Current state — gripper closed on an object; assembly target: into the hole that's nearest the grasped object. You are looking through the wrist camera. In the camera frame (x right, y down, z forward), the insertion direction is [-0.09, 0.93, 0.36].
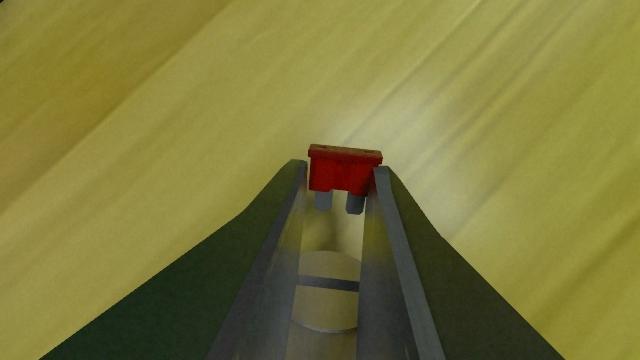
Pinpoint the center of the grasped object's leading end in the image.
(337, 212)
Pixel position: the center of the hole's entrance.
(328, 283)
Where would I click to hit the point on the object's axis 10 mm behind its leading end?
(341, 181)
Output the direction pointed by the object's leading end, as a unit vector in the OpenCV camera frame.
[-0.08, 0.89, 0.44]
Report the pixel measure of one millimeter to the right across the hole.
3.3
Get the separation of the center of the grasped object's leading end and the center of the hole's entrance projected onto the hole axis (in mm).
21.0
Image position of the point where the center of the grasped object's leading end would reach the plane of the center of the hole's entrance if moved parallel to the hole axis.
(330, 270)
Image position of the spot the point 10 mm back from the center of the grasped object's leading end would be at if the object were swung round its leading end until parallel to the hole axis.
(341, 180)
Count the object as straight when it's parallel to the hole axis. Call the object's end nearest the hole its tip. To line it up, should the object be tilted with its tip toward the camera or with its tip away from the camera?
Tilt it 5° with its tip toward the camera.
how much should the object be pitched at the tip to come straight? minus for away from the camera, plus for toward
+5°
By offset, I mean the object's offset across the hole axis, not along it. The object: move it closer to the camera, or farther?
Closer
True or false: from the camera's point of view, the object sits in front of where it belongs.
False
